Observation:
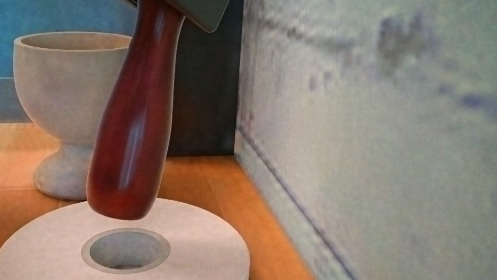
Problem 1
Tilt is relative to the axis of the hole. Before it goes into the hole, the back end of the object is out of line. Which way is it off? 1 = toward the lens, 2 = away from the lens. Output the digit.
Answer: 2

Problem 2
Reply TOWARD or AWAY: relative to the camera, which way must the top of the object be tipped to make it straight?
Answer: TOWARD

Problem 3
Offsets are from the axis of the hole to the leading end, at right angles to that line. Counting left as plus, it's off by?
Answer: 2 mm

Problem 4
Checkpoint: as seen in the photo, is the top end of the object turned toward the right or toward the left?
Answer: right

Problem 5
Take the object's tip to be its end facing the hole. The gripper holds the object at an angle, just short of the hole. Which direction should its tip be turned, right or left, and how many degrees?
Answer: Right, 13 degrees
